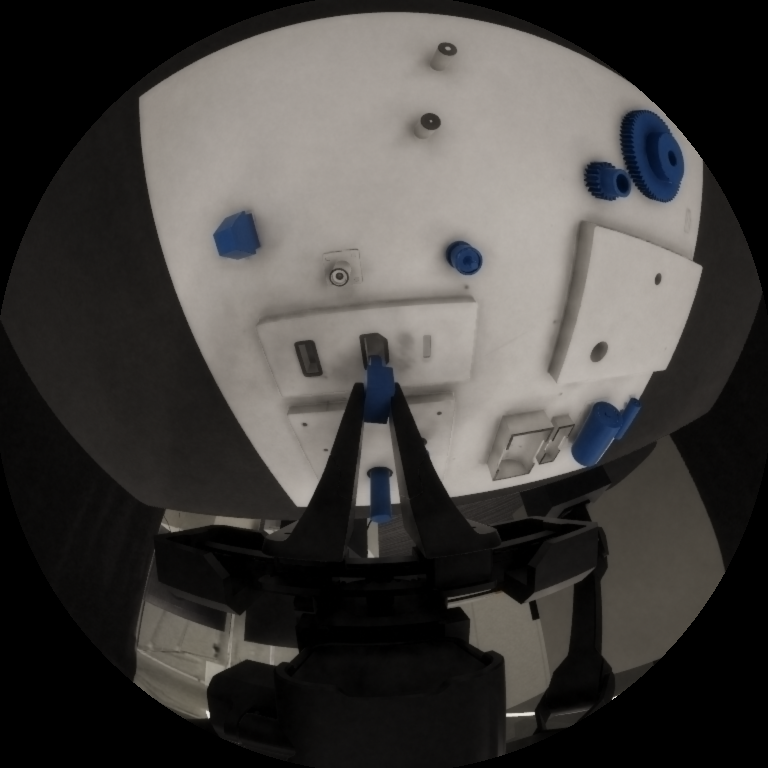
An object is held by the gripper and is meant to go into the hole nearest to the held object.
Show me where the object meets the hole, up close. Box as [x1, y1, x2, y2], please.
[320, 320, 420, 420]
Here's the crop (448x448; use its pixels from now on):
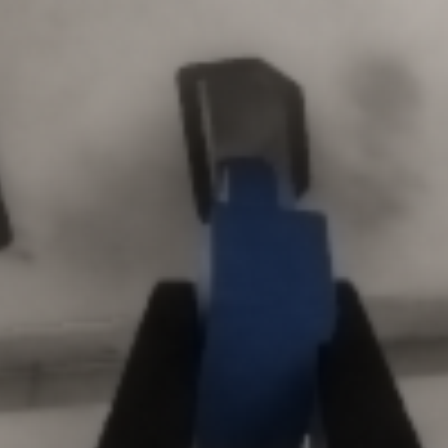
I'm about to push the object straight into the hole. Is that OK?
No. Twist the object 16° counterclockwise, as seen from its rear end. Shift the object 5.9 mm towards the camera. Then slide it straight in.
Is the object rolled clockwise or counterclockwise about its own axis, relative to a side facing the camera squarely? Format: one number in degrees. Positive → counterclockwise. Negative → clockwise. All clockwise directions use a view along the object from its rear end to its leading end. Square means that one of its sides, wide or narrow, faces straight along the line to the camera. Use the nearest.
-11
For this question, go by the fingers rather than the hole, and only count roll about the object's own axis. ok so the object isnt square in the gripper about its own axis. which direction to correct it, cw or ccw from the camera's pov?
ccw
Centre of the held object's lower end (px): [250, 226]
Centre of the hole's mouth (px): [246, 143]
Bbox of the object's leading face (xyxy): [207, 158, 291, 286]
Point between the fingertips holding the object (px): [241, 295]
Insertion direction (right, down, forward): [-0.04, -0.63, 0.78]
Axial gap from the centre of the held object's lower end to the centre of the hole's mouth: 8.6 mm
